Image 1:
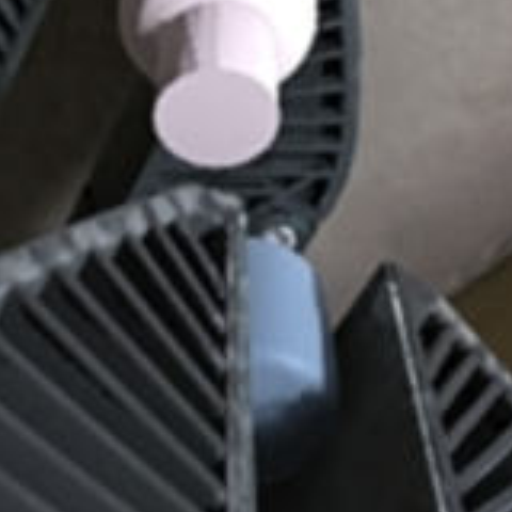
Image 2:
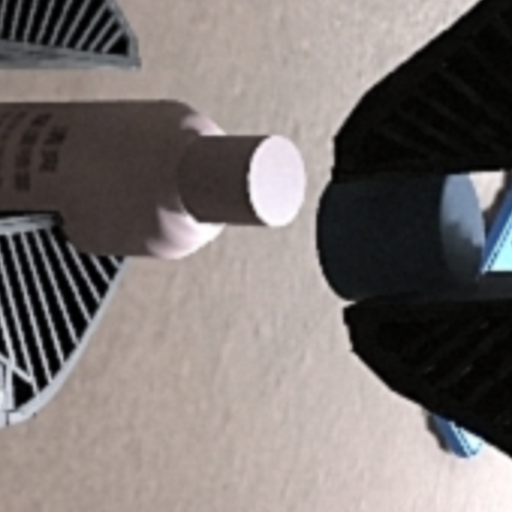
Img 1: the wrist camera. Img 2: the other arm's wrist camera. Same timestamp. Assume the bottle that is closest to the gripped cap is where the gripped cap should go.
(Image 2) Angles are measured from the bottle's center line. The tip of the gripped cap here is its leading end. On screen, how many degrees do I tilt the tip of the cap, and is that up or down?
5°, up
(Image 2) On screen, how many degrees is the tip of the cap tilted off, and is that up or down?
5°, down
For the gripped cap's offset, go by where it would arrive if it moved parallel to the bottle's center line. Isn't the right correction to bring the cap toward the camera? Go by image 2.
No
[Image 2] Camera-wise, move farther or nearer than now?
Farther
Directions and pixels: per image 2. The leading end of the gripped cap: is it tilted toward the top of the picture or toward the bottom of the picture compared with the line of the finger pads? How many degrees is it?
0 degrees
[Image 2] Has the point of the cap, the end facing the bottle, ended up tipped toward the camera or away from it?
Toward the camera
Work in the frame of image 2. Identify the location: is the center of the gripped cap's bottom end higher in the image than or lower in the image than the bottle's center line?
Lower
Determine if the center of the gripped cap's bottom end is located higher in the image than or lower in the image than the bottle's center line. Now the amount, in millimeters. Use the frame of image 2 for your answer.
Lower, 6.7 mm
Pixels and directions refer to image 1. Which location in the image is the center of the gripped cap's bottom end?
(240, 303)
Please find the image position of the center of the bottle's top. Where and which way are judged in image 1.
(216, 119)
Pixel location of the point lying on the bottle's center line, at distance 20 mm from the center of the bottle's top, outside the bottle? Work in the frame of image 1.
(214, 280)
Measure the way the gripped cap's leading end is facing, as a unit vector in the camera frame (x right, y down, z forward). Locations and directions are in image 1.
[-0.06, -0.51, 0.86]
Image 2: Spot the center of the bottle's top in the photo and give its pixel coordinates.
(278, 181)
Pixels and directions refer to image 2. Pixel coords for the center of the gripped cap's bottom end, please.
(343, 237)
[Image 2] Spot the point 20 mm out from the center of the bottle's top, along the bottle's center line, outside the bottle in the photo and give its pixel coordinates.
(414, 183)
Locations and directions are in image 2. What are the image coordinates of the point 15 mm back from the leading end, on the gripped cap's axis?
(463, 230)
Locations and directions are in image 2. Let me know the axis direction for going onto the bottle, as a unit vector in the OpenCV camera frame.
[-0.91, -0.03, 0.41]
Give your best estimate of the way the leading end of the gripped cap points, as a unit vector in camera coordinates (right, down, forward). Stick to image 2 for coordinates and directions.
[-0.96, 0.05, 0.28]
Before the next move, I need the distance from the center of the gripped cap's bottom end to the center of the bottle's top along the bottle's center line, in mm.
14.4 mm
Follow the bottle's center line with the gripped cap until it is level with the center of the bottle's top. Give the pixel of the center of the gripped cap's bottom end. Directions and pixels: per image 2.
(244, 234)
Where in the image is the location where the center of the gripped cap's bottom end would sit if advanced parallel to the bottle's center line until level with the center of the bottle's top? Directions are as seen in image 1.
(238, 192)
